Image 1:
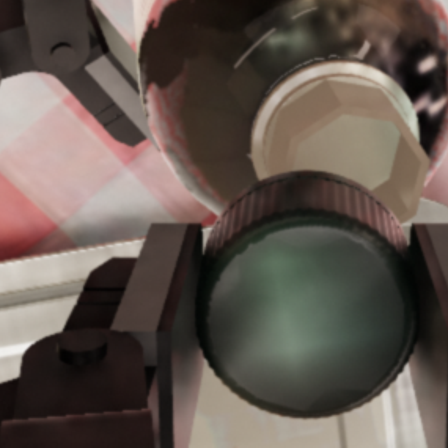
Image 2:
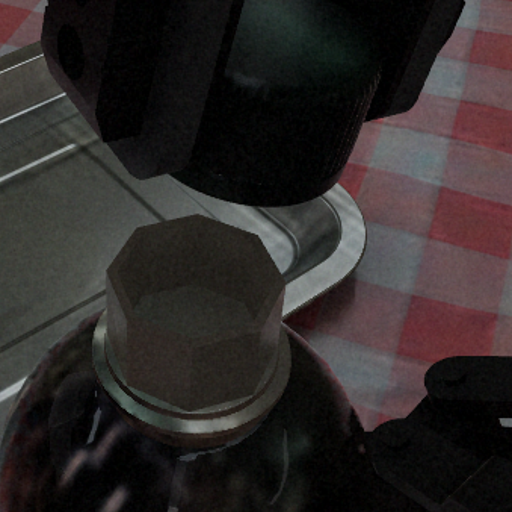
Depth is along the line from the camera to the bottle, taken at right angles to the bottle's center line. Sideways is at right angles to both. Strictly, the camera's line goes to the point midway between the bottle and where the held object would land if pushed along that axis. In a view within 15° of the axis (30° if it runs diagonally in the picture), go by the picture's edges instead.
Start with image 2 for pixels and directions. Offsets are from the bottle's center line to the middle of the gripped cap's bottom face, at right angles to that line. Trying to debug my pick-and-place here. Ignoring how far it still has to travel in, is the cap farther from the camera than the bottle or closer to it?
Farther
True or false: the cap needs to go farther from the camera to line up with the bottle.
False
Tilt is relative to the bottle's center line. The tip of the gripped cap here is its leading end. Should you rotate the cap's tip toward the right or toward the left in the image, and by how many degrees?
Toward the right, 10°
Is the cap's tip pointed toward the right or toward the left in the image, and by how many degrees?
Toward the left, 10°
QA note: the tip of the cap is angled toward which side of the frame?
Left
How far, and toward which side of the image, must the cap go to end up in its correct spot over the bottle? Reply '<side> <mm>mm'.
left 4mm
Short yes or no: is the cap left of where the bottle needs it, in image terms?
No
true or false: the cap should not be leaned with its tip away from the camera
false
